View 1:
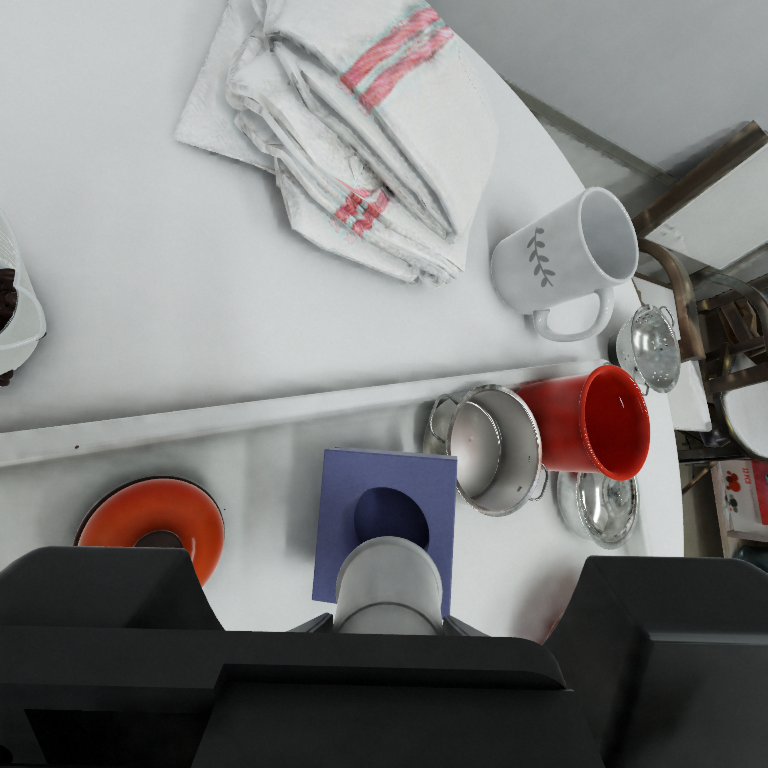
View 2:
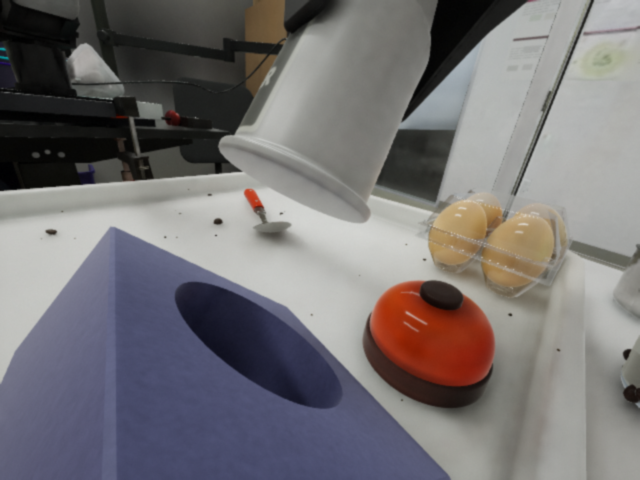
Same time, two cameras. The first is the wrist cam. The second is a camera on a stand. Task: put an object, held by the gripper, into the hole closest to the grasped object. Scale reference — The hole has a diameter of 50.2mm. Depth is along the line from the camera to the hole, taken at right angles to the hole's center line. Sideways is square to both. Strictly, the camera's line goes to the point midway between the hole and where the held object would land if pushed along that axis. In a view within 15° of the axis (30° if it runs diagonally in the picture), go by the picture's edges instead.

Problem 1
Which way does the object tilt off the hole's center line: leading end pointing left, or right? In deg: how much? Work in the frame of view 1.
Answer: Left, 9 degrees
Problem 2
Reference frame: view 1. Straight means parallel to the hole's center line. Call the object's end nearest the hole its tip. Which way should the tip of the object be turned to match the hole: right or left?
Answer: Right
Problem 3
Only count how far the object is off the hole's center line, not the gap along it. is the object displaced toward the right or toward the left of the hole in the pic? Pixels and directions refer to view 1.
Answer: toward the right
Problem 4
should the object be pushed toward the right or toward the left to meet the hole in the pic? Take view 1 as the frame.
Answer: toward the left
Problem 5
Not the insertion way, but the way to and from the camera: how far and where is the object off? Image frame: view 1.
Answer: 7.1 mm too far from the camera
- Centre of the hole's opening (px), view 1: [382, 535]
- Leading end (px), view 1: [389, 588]
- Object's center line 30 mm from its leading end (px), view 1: [388, 626]
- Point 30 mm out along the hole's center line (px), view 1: [371, 550]
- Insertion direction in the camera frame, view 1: [0.17, 0.12, 0.98]
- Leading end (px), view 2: [293, 190]
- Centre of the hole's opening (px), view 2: [264, 335]
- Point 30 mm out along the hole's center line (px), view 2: [327, 243]
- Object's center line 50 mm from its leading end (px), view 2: [366, 39]
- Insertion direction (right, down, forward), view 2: [-0.56, 0.82, -0.08]
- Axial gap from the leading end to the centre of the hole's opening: 37.4 mm
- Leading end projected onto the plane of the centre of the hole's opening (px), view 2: [217, 298]
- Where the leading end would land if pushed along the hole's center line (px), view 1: [400, 562]
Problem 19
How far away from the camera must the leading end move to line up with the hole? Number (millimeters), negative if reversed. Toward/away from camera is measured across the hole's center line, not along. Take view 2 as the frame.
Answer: -4.4
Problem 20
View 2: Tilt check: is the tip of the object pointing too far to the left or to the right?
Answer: right
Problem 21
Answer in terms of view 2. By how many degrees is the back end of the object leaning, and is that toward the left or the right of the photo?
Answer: 9°, toward the left.
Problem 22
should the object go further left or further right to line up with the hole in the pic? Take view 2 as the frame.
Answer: further right
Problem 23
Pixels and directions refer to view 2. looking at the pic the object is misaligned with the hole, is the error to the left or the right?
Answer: to the left
